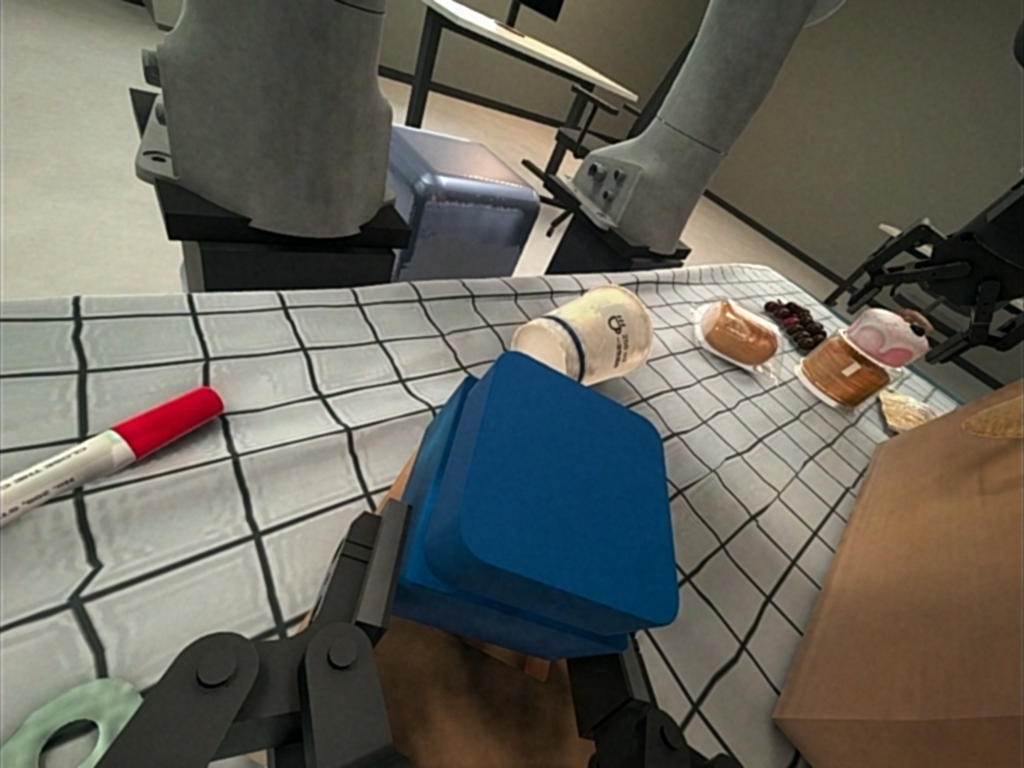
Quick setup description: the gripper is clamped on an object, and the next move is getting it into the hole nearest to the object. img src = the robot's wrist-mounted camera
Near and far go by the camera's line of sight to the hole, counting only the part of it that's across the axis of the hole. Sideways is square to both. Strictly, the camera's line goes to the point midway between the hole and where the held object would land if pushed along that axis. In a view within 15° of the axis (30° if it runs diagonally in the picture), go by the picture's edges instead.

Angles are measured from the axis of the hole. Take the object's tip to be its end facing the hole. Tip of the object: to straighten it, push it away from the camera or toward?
Toward
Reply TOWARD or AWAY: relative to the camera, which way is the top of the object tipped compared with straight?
TOWARD
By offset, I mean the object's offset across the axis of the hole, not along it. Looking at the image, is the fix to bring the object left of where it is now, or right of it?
The fix is to bring it right.
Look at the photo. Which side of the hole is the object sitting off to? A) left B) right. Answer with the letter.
A
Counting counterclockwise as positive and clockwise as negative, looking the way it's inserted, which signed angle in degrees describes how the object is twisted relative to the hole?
11.6°
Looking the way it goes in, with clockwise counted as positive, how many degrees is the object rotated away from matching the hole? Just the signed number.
-11.6
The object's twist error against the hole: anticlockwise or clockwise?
The twist error is anticlockwise.
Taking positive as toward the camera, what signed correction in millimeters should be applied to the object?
-5.8 mm
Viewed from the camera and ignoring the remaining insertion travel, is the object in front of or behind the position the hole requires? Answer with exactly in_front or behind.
in_front
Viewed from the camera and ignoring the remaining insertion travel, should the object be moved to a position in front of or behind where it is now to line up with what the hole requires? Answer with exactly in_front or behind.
behind
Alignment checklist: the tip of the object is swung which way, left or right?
left
